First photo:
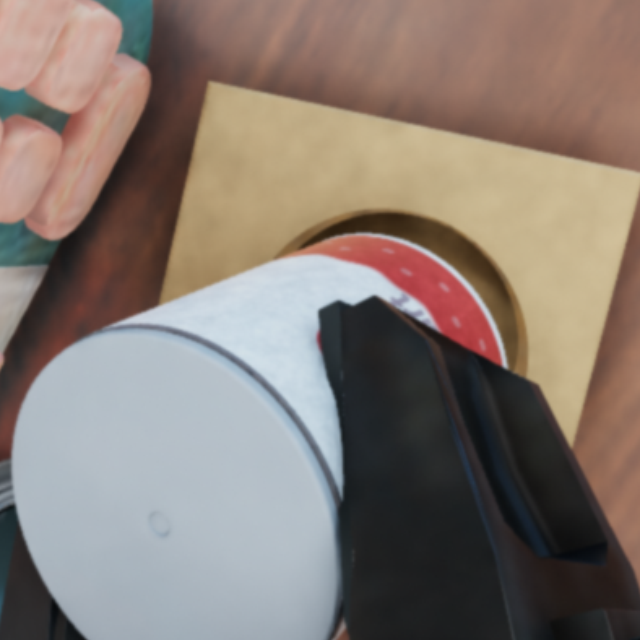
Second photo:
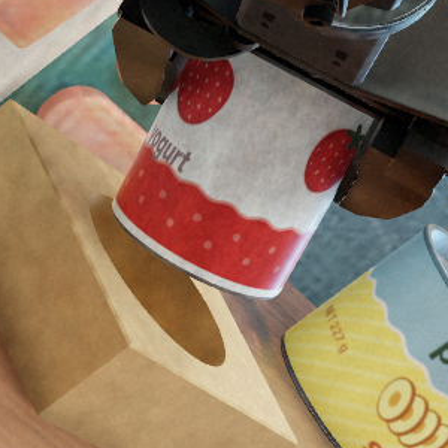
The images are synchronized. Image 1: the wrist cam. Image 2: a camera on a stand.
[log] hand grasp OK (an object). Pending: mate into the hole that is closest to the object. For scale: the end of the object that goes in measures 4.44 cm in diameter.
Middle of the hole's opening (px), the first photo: (380, 352)
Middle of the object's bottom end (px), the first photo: (376, 365)
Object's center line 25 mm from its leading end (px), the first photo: (304, 418)
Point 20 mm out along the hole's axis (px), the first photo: (373, 366)
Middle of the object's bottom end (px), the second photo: (194, 250)
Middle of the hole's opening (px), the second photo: (158, 279)
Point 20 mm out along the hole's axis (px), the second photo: (224, 229)
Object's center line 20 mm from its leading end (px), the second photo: (234, 176)
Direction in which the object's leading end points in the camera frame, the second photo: [-0.45, 0.85, 0.29]
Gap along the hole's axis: 11 mm
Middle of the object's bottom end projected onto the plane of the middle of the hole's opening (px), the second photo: (156, 278)
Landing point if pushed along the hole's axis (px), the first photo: (380, 357)
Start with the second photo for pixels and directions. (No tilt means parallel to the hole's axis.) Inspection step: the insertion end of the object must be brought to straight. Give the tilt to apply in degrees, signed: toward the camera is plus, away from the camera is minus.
3°
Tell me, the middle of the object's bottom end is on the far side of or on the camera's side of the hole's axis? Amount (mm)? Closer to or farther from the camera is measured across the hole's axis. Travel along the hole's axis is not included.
1 mm to the camera's side
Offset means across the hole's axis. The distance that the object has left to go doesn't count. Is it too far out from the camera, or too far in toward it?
Too far in toward the camera, 1 mm.
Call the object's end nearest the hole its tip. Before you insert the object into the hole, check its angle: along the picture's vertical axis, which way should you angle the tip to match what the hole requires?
Up
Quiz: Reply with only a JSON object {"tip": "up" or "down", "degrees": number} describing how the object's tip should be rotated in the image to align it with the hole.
{"tip": "up", "degrees": 23}
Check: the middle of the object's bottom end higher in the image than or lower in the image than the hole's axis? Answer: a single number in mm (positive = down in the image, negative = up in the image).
0
